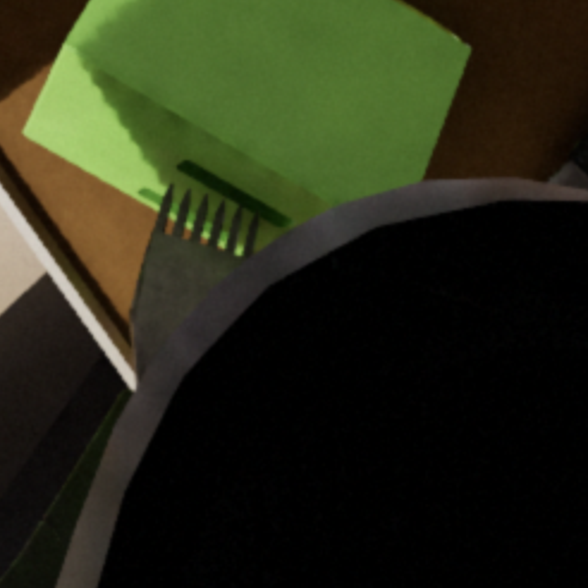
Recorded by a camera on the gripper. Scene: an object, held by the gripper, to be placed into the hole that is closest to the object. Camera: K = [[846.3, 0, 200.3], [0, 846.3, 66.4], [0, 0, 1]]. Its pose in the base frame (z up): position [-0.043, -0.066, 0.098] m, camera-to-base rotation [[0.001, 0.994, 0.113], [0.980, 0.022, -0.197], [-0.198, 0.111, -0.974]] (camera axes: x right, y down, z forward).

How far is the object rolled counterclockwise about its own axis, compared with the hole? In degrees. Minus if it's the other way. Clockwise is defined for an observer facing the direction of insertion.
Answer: 6
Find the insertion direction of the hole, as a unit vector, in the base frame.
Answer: [-0.76, 0.33, -0.56]
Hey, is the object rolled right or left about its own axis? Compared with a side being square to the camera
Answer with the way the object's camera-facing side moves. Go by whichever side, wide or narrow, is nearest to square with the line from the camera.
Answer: Right
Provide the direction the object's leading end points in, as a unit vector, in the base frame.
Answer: [-0.85, 0.16, -0.50]
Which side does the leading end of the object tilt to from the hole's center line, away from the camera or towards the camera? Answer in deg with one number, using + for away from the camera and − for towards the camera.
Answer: -3
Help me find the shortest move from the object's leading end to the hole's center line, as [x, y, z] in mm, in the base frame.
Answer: [0.8, 2.6, 0.3]
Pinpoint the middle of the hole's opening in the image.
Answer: (234, 194)
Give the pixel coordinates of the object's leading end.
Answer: (215, 196)
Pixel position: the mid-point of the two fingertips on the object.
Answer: (152, 429)
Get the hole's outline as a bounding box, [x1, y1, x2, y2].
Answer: [173, 158, 298, 228]
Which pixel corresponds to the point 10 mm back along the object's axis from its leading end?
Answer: (199, 257)
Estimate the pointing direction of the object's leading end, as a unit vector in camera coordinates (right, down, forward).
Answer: [0.25, -0.90, 0.36]
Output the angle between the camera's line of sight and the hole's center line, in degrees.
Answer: 74
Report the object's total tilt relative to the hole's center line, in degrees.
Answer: 12
